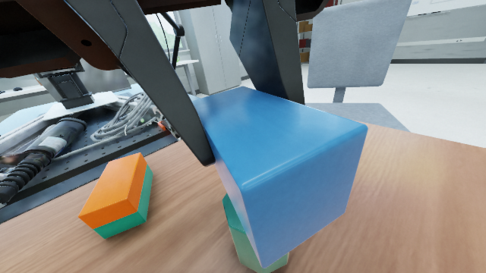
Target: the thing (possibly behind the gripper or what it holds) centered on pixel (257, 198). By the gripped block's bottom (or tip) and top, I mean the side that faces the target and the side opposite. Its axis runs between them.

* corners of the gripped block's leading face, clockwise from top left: [207, 151], [251, 134], [346, 213], [263, 271]
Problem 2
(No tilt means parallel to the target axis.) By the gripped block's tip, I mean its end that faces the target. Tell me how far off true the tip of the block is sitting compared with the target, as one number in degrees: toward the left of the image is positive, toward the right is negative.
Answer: -3°
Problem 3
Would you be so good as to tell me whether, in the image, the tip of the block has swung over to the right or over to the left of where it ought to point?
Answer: It has swung 3° over to the right.
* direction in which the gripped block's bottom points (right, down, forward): [0.18, 0.84, 0.51]
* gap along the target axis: 21 mm
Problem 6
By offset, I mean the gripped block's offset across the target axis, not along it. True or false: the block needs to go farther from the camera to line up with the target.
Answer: True
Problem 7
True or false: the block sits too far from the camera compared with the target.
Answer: False
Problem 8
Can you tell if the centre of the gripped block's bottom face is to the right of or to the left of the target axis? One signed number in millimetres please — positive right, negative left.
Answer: 0
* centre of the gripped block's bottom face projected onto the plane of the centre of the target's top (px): [258, 203]
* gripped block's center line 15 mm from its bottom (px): [249, 143]
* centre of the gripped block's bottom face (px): [255, 172]
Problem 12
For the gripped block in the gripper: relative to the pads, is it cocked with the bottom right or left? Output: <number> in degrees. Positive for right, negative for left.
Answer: 0
